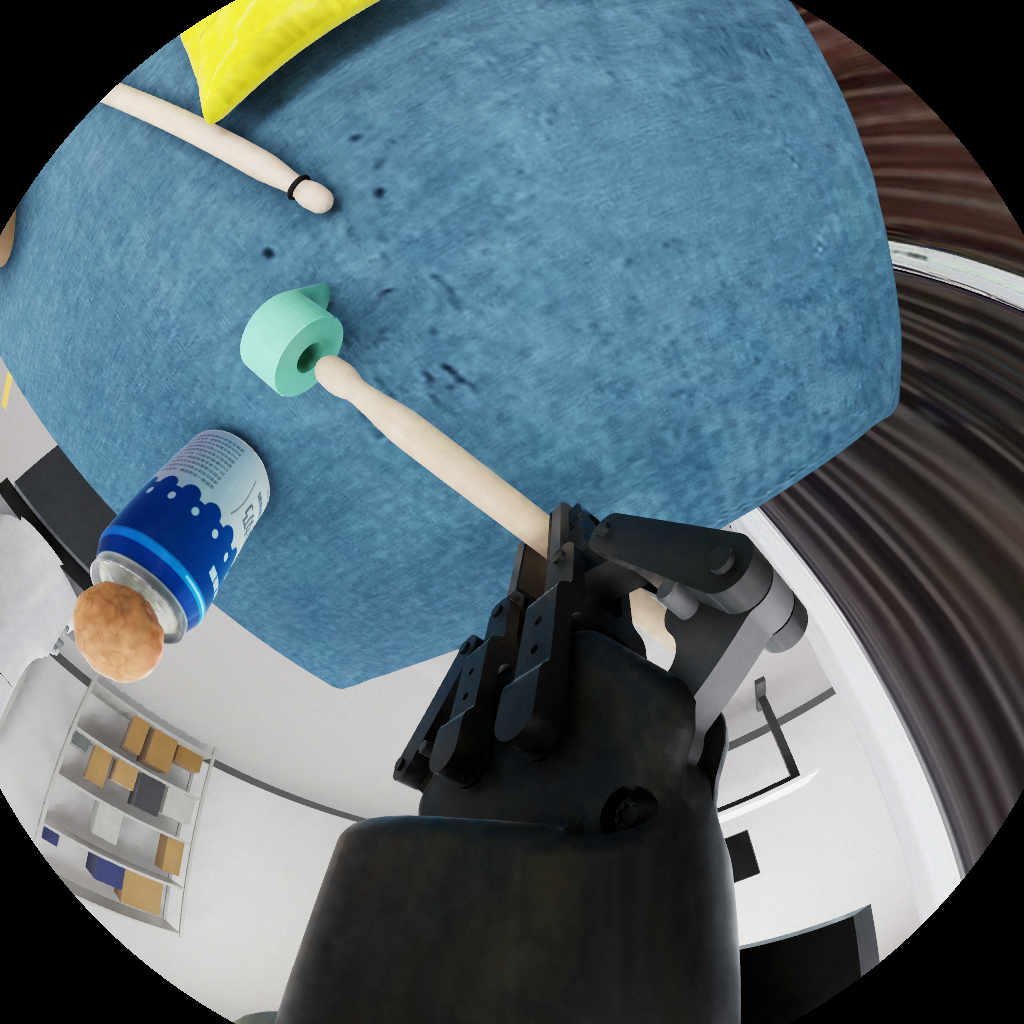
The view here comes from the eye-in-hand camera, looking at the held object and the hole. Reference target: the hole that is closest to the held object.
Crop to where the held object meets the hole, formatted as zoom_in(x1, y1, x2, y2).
zoom_in(260, 310, 440, 490)
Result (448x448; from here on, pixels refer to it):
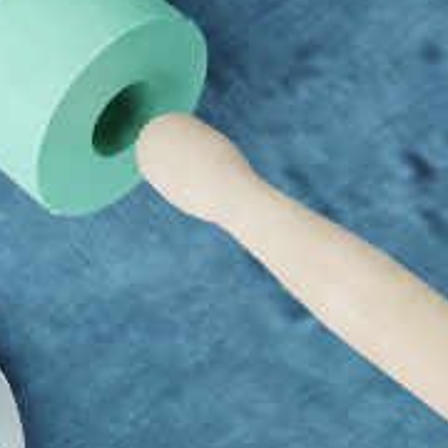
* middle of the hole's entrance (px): x=125, y=119
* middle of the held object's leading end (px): x=146, y=130
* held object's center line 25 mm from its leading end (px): x=262, y=218
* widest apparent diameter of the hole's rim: 90 px
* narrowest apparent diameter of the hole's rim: 45 px
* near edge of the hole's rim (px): x=106, y=104
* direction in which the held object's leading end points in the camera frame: [-0.78, -0.60, -0.20]
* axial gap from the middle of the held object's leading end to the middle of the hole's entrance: 0.0037 m
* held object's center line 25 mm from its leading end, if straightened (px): x=256, y=214
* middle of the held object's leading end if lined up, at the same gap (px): x=140, y=130
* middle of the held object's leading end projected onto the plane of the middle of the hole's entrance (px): x=131, y=118

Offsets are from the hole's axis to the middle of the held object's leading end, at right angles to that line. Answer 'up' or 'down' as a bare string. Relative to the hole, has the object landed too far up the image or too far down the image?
up

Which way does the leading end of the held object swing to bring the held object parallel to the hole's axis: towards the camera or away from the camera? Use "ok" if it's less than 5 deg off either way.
away

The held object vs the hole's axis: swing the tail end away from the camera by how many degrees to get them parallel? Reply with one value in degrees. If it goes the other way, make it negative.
-8
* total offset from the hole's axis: 0.0017 m
